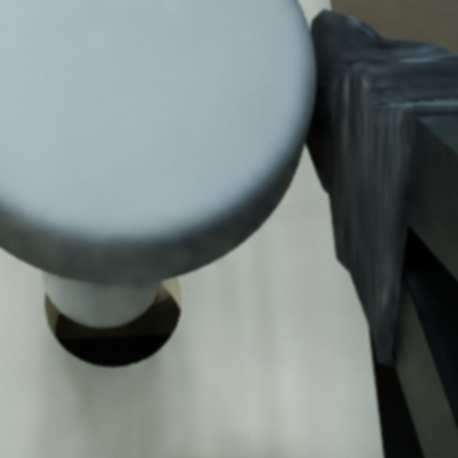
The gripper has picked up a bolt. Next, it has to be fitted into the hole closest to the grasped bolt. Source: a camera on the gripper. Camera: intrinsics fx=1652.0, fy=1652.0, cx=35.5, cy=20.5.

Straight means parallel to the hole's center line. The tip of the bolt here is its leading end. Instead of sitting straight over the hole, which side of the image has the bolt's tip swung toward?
Left
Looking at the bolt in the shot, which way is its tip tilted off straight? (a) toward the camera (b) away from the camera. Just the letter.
b
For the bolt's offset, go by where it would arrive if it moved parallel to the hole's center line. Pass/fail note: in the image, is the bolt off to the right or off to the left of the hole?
Off to the left
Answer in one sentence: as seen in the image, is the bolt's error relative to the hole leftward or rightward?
Its error is leftward.
